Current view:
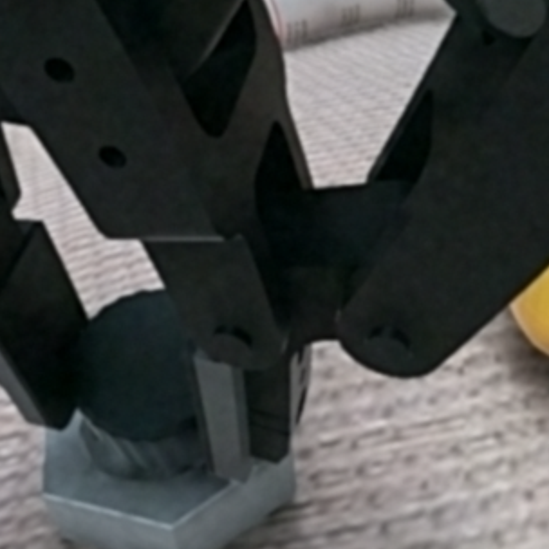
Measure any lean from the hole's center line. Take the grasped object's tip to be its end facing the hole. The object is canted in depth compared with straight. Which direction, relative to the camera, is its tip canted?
Away from the camera

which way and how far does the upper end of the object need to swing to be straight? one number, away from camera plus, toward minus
+24°

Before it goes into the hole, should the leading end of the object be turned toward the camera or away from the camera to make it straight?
toward

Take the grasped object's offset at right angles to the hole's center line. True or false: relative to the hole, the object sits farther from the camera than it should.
False

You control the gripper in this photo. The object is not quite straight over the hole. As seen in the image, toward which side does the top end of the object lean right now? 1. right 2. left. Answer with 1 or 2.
2

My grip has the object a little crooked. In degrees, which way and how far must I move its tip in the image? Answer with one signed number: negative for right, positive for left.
5°

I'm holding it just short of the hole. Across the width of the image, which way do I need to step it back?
To the left.

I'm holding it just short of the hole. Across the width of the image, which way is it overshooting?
To the right.
